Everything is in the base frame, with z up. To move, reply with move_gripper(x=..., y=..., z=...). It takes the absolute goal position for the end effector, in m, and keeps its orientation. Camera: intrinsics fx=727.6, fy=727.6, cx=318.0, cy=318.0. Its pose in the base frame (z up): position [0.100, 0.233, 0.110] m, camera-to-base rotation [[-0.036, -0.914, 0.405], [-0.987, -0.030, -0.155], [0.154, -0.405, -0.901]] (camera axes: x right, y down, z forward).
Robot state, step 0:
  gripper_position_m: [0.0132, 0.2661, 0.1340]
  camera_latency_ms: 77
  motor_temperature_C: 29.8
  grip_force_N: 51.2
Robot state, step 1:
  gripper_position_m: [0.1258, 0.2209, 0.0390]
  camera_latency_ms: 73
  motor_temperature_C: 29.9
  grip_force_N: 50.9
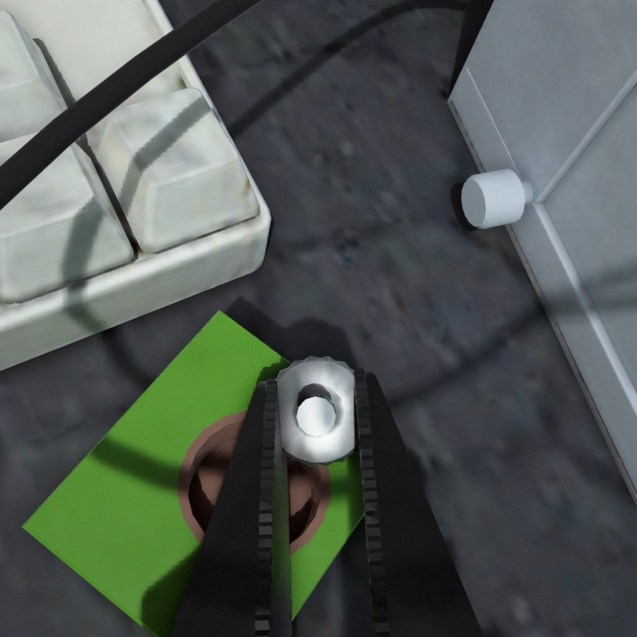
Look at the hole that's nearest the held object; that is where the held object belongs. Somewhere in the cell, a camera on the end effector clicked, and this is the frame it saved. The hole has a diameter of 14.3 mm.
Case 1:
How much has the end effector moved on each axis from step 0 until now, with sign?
[0.1126, -0.0452, -0.0950]
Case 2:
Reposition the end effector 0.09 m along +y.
move_gripper(x=0.1258, y=0.3109, z=0.0390)
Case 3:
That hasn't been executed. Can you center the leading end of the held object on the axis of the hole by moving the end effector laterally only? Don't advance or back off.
move_gripper(x=0.1189, y=0.2273, z=0.0390)
